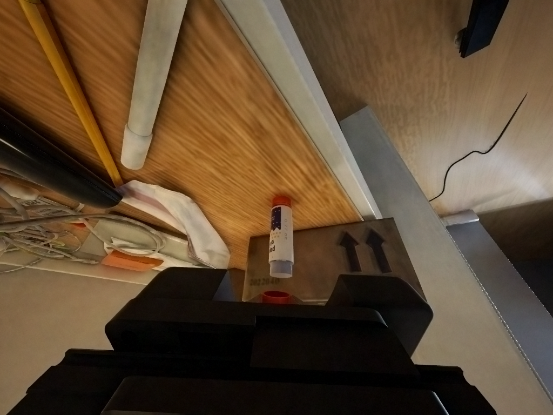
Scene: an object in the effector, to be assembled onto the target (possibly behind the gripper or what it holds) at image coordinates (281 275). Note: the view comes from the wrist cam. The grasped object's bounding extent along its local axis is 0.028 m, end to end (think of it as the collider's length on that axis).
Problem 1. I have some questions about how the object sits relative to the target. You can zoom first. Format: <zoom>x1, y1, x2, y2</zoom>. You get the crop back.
<zoom>230, 230, 330, 330</zoom>
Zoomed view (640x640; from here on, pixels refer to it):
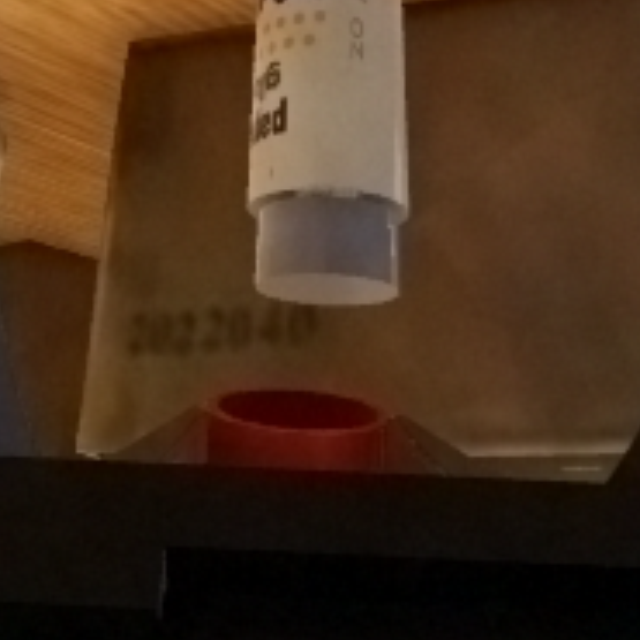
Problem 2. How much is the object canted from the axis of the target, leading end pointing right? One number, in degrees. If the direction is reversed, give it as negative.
1
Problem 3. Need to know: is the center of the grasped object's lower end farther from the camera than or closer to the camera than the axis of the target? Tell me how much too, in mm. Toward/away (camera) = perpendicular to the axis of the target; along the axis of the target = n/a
Unclear from this view: probably between 5.0 mm closer and 5.0 mm farther. I'd look again from closer, or from another side.
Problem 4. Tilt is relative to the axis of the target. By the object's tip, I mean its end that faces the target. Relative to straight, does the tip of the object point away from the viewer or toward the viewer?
toward
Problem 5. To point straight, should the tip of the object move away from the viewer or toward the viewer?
away
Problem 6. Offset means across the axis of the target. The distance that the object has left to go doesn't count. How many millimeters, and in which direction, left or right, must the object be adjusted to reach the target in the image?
3.6 mm, right
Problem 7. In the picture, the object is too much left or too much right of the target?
Too much left
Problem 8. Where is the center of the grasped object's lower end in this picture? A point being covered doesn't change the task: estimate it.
[298, 408]
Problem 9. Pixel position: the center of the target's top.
[326, 290]
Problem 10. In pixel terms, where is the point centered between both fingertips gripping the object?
[287, 438]
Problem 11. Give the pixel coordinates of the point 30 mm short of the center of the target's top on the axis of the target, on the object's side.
[320, 526]
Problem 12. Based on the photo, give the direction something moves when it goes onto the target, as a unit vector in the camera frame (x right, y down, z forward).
[0.04, -0.82, 0.56]
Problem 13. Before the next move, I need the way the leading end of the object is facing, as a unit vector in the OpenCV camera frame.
[0.06, -0.96, 0.28]
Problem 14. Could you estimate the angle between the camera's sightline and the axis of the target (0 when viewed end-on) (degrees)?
78
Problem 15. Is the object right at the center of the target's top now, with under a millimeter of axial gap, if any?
no
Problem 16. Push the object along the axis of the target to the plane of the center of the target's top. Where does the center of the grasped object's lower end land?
[303, 289]
